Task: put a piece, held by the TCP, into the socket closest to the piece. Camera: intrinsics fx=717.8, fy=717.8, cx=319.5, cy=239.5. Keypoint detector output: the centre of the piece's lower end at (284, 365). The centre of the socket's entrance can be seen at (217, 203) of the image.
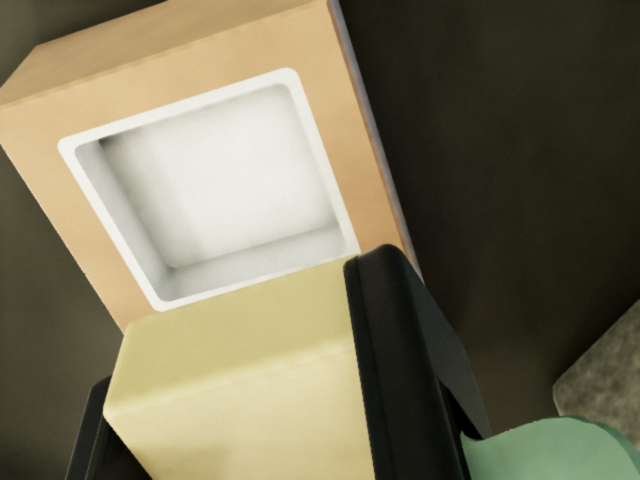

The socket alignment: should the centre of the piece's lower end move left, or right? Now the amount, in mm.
Left, 12 mm
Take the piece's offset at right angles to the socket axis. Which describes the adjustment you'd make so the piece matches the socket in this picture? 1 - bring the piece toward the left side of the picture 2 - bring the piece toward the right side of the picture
1
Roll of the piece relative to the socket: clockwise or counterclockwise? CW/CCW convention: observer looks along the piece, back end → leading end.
Counterclockwise
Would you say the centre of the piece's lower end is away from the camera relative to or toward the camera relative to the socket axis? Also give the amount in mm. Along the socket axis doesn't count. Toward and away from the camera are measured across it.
Away, 9 mm
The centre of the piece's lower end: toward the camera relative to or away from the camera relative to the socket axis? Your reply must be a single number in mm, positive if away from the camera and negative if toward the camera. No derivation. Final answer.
9
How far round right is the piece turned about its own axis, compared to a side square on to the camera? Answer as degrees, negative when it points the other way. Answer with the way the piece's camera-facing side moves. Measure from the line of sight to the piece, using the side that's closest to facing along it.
-22
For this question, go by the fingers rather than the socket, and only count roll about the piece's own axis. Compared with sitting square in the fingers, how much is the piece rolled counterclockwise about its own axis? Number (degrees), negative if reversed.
-9
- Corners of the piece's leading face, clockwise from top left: (124, 317), (365, 245), (428, 407), (221, 460)
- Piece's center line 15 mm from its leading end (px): (283, 456)
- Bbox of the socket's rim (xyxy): [70, 79, 349, 303]
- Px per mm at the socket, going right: 6.5
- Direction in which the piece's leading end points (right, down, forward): [-0.03, -0.57, 0.82]
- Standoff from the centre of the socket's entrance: 25 mm
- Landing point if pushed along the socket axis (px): (287, 255)
